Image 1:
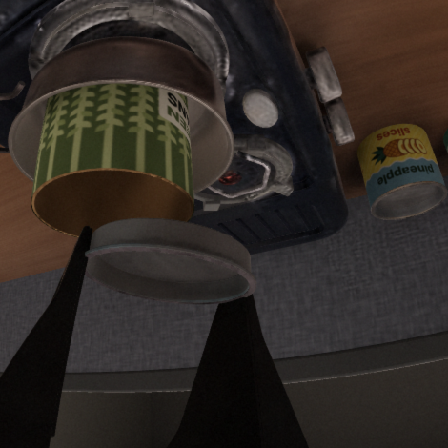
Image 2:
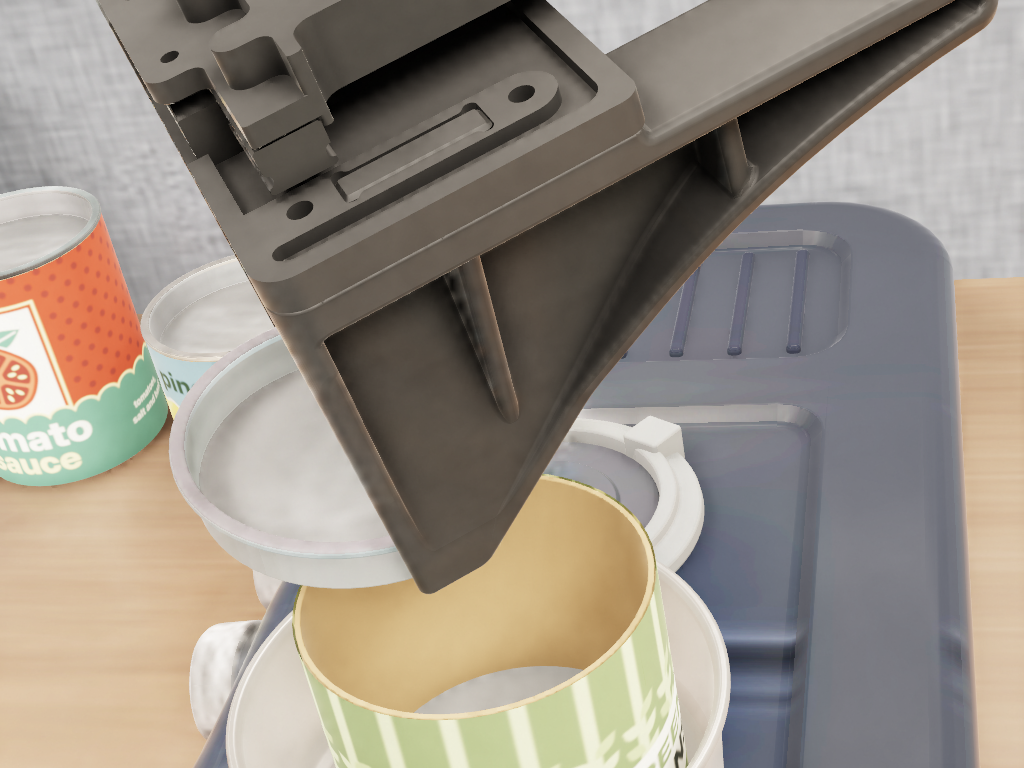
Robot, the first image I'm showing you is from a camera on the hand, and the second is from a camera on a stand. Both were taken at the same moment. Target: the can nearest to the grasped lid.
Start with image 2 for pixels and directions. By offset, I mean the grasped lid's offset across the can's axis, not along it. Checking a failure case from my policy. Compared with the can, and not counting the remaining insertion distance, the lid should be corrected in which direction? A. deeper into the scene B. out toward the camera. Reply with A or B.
B
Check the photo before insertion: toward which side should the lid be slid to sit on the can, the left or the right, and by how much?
The right, 12.8 mm
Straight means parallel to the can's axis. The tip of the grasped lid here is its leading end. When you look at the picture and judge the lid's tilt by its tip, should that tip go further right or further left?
The tip should go further right.
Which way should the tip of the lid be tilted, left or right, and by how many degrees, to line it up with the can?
Right, 5 degrees
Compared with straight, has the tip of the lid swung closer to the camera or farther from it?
farther
